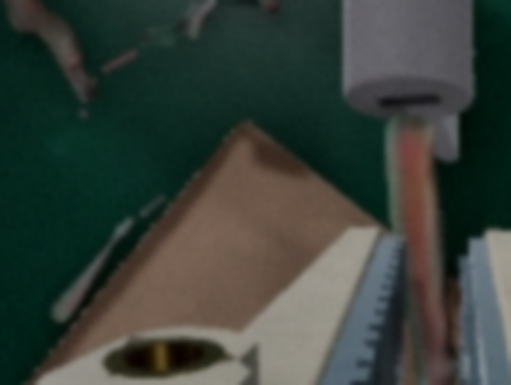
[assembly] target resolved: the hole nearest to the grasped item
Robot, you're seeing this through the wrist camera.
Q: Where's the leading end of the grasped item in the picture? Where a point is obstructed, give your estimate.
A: x=406, y=112
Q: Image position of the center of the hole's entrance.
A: x=409, y=100
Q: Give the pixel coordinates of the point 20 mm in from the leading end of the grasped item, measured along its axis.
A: x=421, y=257
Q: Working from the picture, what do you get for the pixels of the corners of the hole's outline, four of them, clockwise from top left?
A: x=374, y=98, x=437, y=93, x=443, y=103, x=381, y=107
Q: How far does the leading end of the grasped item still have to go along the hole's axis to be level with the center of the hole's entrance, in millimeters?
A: 2 mm
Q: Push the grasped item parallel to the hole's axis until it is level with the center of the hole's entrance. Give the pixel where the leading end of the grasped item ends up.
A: x=405, y=96
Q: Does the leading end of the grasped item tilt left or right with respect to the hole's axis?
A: Left
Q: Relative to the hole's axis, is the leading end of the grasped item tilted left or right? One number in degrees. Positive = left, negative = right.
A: +6
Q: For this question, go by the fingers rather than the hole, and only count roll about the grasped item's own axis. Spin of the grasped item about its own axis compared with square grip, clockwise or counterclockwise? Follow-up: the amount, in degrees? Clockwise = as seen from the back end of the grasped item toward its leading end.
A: Can't tell exactly from this view: somewhere between 5° clockwise and 27° counterclockwise. I'd look again from closer, or from another side.
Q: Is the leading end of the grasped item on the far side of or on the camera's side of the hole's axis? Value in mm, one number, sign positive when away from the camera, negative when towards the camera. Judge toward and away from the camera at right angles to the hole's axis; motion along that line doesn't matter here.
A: -2
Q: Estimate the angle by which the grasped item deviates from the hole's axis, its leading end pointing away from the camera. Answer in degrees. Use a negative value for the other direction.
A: -1
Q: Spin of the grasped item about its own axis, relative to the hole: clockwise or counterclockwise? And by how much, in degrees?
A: Can't tell exactly from this view: probably between 16° clockwise and 15° counterclockwise. A closer look or another angle would help.
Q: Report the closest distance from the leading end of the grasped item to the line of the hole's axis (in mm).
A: 2
